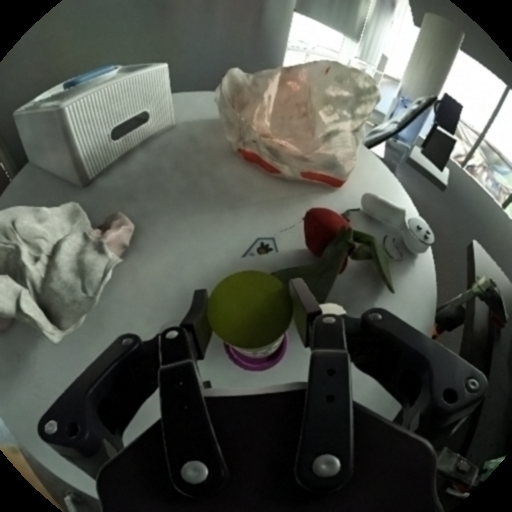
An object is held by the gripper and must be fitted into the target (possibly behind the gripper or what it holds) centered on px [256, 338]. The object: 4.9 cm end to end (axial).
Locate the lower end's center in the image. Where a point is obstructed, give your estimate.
[256, 334]
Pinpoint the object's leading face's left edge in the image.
[231, 334]
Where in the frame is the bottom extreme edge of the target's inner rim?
[256, 366]
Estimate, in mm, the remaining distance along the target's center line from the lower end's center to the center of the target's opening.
Can't tell exactly when looking along the axis: about 0 to 10 mm. A look from the side would settle it.
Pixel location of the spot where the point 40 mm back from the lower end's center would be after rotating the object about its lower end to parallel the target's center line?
[266, 318]
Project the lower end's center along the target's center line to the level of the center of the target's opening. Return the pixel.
[255, 336]
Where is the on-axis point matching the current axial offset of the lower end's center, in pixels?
[257, 336]
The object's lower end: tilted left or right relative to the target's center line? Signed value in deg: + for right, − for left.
10
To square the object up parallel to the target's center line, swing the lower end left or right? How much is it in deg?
left, 10°
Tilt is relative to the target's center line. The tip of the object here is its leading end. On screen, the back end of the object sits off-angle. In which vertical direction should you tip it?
Down
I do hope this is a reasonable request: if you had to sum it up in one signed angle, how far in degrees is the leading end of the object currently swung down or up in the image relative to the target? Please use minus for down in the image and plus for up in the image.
-5°
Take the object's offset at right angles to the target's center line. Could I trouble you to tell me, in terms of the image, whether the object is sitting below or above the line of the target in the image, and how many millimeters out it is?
Above, 2.2 mm
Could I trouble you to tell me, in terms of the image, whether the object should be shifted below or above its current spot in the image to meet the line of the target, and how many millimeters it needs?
Below, 2.2 mm
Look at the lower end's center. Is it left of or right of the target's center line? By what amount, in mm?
left, 0.3 mm
